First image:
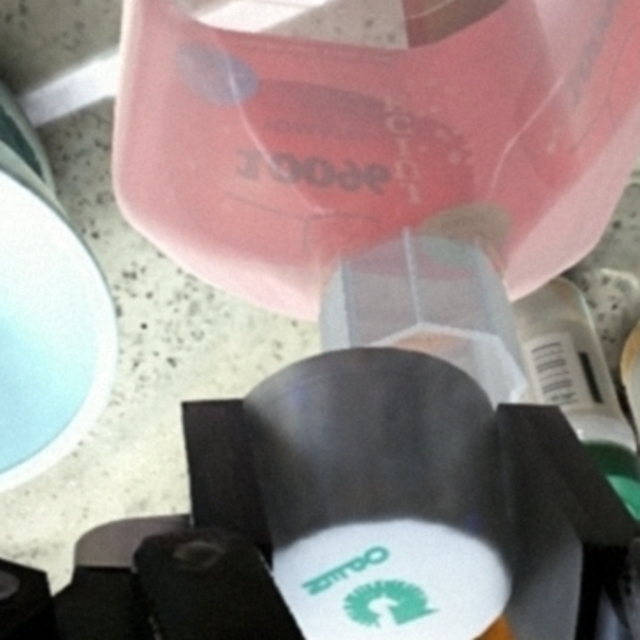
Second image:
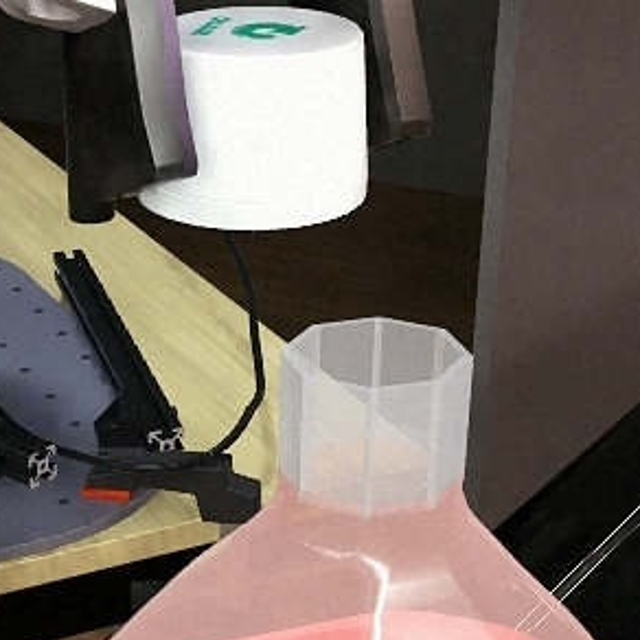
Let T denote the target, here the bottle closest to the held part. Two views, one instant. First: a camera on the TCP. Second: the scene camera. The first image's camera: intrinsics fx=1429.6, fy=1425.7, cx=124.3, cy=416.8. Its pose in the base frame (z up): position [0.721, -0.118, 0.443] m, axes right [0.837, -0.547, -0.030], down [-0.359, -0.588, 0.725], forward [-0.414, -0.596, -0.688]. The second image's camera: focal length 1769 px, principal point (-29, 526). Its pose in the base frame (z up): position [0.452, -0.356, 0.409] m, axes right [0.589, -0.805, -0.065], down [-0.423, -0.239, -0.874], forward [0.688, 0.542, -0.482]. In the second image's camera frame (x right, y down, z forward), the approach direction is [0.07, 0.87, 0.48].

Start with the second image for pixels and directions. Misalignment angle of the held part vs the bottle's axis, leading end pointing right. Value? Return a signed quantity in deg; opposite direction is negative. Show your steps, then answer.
Leading end at (250, 192)
20 mm back along its center line: (255, 53)
If it were straight, that would be at (252, 53)
The difference has a component of 3.1 px right
At about 7.28 px/mm, that's 3.1 / 7.28 = 0.4 mm
Its tail end leans asin(0.4 / 20) = 1° that way, so its leading end points left
Final answer: -1

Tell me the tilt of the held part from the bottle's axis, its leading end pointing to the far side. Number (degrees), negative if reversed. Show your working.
Leading end at (250, 192)
20 mm back along its center line: (255, 53)
If it were straight, that would be at (252, 53)
The difference has a component of 0.1 px to the near side
At about 1.87 px/mm, that's 0.1 / 1.87 = 0.1 mm
Its tail end leans asin(0.1 / 20) = 0° that way
Final answer: 0

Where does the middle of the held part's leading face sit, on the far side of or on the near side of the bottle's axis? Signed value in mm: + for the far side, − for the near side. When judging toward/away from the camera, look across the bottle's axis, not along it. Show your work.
The second image: leading end at (250, 192), bottle at (375, 352)
The first image: leading end at (358, 441), bottle at (425, 394)
Let g be the gap along the axis, d the offset away from the second image's camera, and s the offset to the right in the second image
s ≈ -18.5 mm
In the second image it looks 22.6 mm out along the axis: 0.92 g + 0.4 d + 0.02 s = 22.6
In the first image it looks 4.3 mm out along the axis: 0.72 g - 0.48 d + 0.49 s = 4.3
Solving: g = 22.4 mm, d = 5.8 mm
Final answer: 5.8
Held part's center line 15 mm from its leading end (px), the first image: (371, 539)
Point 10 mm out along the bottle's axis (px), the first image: (434, 447)
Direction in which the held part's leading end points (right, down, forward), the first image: [0.01, -0.73, 0.68]
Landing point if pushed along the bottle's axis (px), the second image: (248, 336)
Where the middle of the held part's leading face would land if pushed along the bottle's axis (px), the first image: (344, 315)

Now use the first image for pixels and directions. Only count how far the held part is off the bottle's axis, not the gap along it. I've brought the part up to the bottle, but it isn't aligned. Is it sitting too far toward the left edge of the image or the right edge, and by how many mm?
The left edge, 9.3 mm

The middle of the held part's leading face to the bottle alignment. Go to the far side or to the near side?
Far side

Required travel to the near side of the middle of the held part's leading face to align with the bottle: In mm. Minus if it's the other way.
-16.9
